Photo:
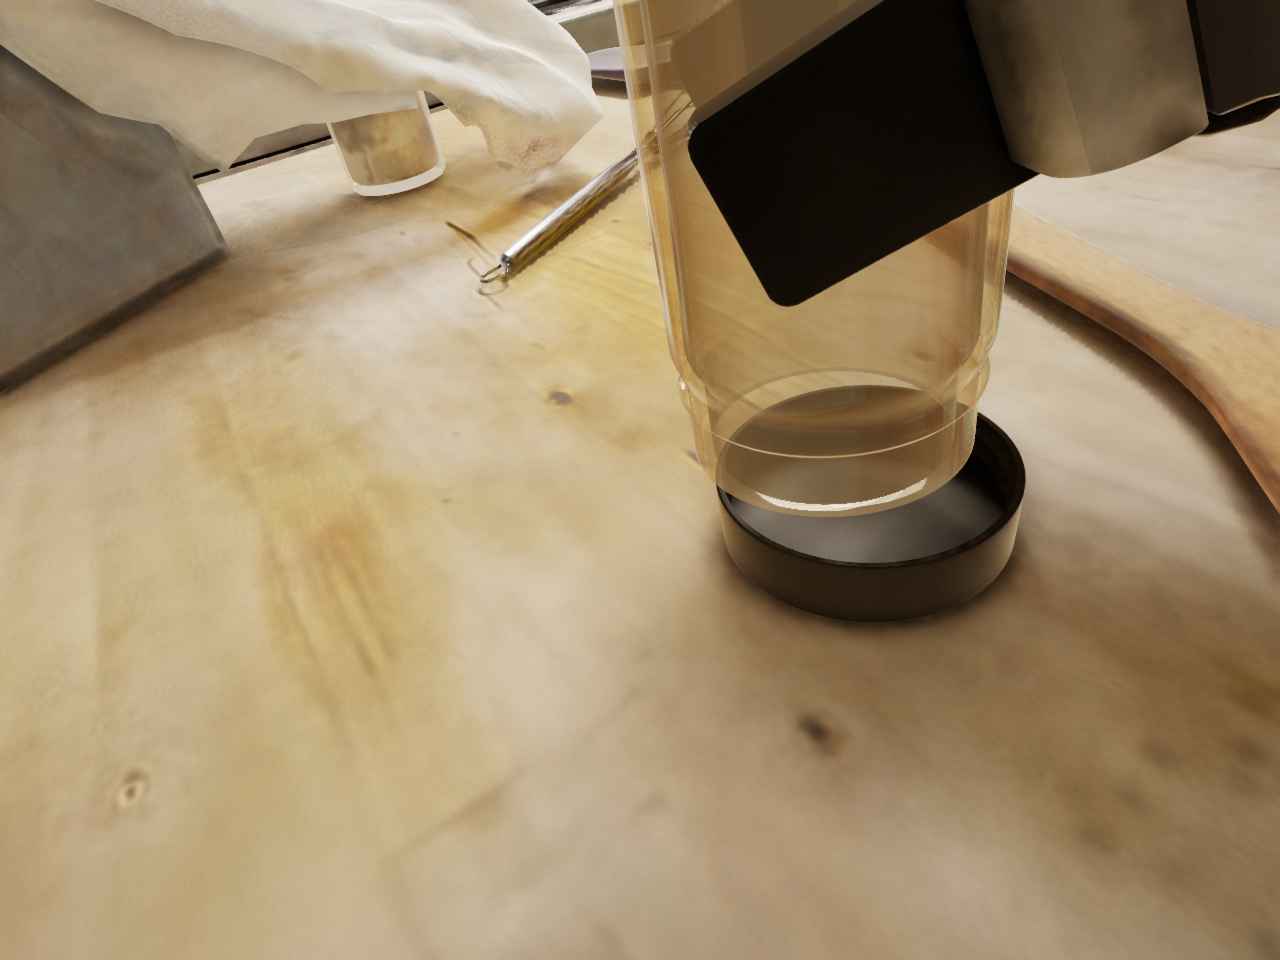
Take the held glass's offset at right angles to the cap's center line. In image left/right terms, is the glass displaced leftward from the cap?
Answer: Yes
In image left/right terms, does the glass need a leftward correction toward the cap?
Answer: No
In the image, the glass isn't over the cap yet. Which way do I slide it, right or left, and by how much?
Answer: Right, 5.4 mm
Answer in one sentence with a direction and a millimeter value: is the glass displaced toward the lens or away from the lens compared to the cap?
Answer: It is displaced 1.4 mm away from the lens.
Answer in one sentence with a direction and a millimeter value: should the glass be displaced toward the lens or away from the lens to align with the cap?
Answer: It should be displaced 1.4 mm toward the lens.
